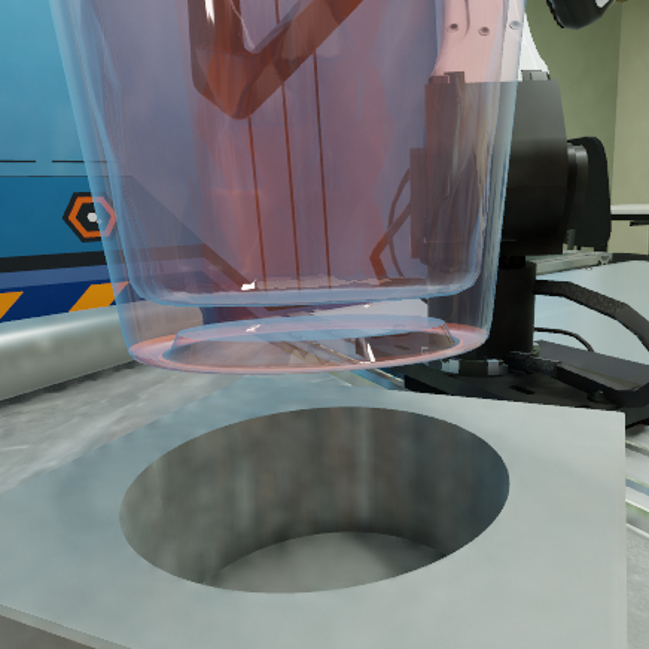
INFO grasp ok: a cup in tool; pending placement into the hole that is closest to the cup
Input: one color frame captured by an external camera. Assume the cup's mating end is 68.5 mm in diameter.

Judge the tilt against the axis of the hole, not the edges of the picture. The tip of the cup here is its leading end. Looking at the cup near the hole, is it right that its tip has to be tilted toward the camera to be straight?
No
